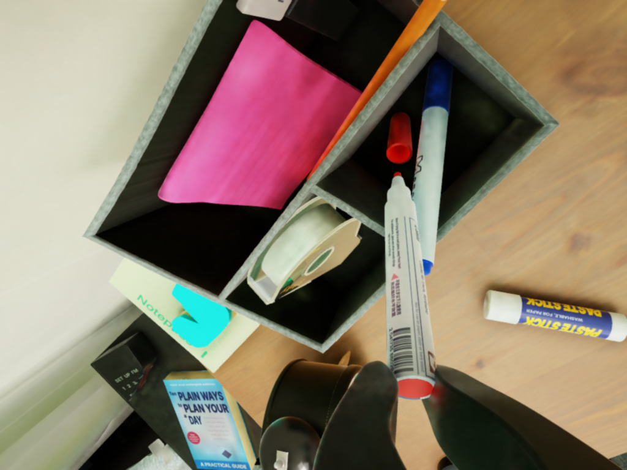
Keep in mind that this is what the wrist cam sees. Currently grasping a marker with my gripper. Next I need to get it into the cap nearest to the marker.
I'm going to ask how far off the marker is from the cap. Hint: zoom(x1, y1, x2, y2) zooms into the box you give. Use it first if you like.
zoom(350, 100, 470, 220)
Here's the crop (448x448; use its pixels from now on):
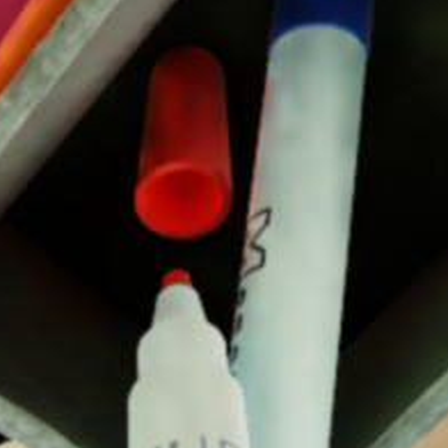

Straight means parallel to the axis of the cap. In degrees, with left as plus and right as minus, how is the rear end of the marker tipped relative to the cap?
-4°

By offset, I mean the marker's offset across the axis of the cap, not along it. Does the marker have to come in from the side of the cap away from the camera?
No

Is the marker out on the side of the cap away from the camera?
No

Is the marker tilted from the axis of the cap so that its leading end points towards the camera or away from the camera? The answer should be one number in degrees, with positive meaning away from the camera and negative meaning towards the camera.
5

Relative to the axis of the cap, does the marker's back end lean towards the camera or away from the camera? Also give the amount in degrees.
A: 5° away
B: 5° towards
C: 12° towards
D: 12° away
B
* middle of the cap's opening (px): [183, 201]
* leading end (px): [176, 277]
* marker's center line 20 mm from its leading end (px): [182, 360]
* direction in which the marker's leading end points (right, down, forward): [0.11, -0.68, 0.72]
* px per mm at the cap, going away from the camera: 5.1
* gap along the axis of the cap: 23.0 mm
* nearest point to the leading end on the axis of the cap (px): [179, 296]
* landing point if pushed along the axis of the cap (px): [179, 183]
